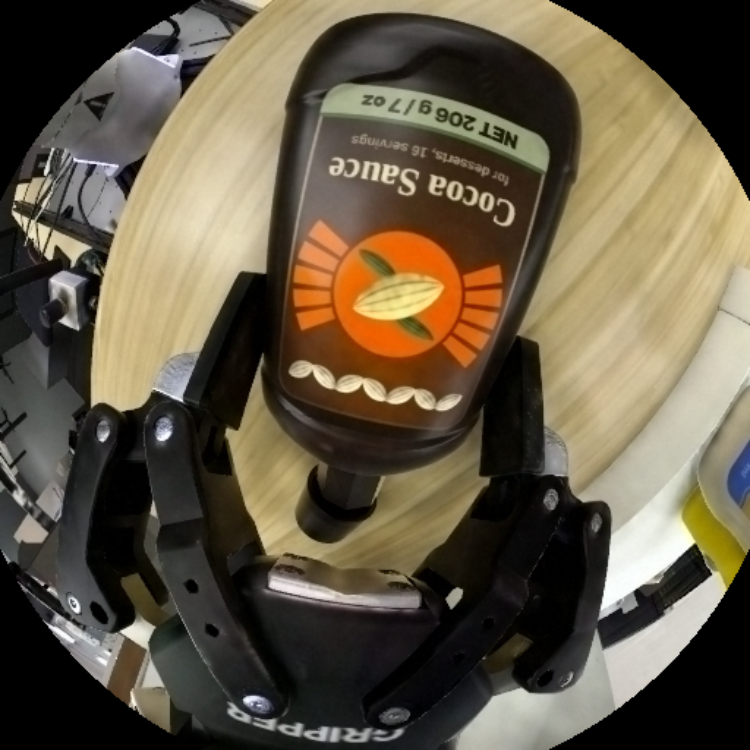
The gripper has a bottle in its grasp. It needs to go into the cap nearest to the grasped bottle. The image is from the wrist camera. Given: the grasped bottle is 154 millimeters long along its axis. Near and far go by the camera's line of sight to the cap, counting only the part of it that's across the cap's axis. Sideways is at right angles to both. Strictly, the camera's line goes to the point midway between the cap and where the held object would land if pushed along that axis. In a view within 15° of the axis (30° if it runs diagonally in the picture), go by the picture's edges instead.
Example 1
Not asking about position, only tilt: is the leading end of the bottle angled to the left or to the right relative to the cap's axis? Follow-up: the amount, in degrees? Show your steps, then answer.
Leading end at [348, 484]
50 mm back along its center line: [375, 378]
If it were straight, that would be at [413, 391]
The difference has a component of 38.8 px to the left
At about 3.27 px/mm, that's 38.8 / 3.27 = 11.9 mm
Its rear end leans asin(11.9 / 50) = 14° that way, so its leading end points to the right
So: right, 14°

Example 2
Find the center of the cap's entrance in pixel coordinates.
[343, 489]

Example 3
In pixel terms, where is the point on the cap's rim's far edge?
[357, 471]

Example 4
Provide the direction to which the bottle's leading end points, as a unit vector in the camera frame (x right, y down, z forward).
[-0.21, 0.86, 0.46]

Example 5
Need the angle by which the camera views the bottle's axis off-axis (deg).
40°

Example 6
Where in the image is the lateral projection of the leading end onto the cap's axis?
[348, 483]

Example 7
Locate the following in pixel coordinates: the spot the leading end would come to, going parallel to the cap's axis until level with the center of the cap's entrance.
[344, 489]
